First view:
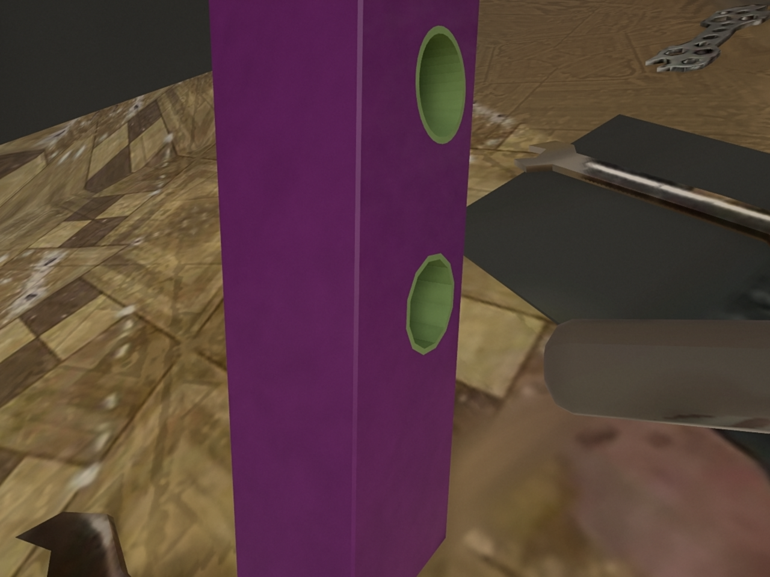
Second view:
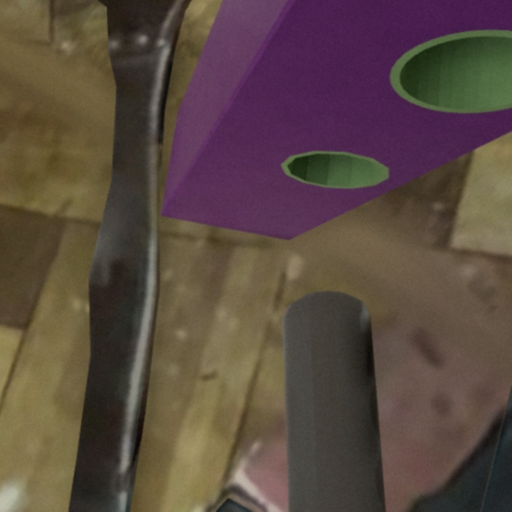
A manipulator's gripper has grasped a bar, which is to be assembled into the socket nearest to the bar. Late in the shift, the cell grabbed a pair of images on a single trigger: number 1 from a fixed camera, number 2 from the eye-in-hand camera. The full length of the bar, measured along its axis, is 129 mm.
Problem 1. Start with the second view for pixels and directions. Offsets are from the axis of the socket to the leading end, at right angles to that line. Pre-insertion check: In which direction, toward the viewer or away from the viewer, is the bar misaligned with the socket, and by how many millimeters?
Away from the viewer, 11 mm

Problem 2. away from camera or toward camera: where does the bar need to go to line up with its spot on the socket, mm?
toward camera, 11 mm

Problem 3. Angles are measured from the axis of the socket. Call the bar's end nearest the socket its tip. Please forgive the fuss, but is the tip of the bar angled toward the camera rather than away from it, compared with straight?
No

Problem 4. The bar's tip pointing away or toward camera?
away

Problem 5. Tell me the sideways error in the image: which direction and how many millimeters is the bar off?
Right, 1 mm

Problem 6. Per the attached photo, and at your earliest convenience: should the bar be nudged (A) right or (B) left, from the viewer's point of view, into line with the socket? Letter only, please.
B

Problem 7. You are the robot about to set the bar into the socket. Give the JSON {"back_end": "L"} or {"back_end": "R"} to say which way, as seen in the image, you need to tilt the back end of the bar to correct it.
{"back_end": "L"}
